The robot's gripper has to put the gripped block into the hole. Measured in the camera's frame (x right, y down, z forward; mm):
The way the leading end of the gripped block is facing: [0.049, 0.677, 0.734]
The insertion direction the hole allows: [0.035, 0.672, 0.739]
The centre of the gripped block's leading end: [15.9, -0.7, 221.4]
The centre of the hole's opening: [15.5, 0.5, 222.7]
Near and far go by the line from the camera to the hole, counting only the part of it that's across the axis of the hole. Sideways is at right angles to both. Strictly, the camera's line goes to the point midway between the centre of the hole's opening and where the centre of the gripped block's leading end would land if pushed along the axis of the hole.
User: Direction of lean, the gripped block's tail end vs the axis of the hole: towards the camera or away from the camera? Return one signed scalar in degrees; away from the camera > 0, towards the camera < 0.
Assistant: 0
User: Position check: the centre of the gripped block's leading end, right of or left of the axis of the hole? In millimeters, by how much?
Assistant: right, 0.5 mm
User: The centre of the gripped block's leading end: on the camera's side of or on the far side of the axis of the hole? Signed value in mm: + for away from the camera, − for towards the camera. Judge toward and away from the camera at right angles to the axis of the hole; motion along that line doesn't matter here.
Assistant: +0.1
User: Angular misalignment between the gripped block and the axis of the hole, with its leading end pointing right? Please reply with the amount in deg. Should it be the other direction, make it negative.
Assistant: +1
